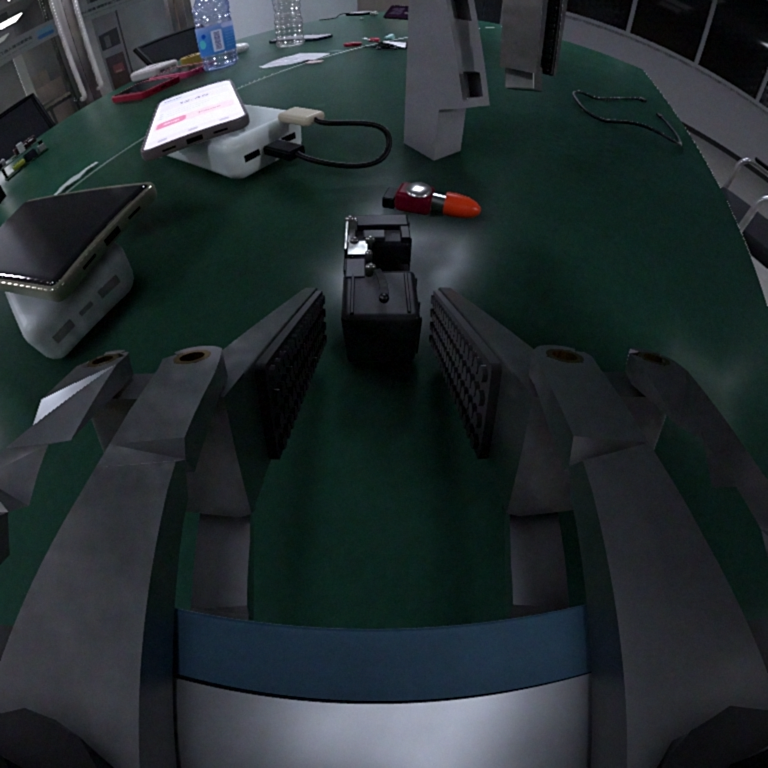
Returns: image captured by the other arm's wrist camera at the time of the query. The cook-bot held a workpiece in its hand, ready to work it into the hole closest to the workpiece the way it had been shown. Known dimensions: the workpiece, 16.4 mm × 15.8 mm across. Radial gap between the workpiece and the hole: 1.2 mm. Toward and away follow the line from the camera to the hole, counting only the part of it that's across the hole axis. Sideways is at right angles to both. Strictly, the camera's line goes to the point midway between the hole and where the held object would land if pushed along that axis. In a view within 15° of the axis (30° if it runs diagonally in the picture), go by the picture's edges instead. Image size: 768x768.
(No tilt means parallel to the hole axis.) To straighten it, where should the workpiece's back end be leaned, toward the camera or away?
It should be leaned toward the camera.
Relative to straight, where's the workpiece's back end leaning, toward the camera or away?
It's leaning away from the camera.
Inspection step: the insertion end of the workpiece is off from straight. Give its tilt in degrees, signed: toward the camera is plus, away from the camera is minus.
5°
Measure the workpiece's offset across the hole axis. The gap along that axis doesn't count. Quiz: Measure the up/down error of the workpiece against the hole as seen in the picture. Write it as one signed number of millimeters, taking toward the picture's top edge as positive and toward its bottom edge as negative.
+3.9 mm
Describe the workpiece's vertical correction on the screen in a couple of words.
Move it down
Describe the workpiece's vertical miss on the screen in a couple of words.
Too far up
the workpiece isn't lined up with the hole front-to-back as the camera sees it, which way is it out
forward, toward the camera
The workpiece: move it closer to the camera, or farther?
Farther
